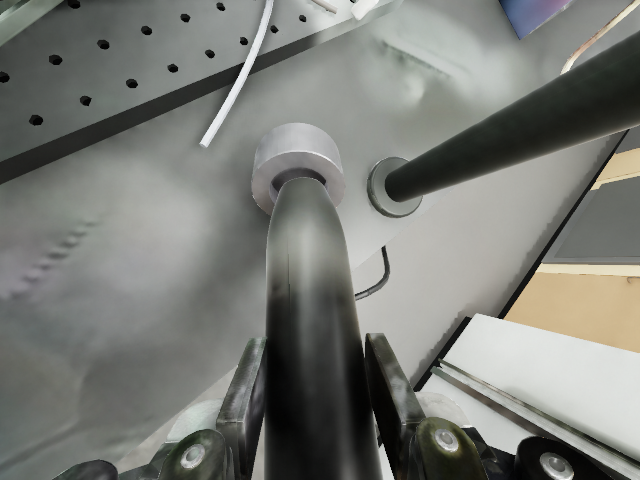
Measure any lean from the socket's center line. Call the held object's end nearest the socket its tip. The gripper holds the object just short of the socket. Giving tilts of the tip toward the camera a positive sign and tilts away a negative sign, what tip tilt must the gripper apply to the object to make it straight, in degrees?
-11.1°

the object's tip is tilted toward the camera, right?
yes

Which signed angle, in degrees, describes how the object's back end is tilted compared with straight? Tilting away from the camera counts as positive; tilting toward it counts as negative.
+11.1°

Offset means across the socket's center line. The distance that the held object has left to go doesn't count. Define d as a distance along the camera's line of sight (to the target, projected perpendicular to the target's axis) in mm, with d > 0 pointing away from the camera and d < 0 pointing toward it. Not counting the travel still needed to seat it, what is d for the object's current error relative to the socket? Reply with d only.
-3

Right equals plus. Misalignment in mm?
2 mm

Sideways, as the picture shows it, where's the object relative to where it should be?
Too far right

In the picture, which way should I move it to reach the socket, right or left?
left
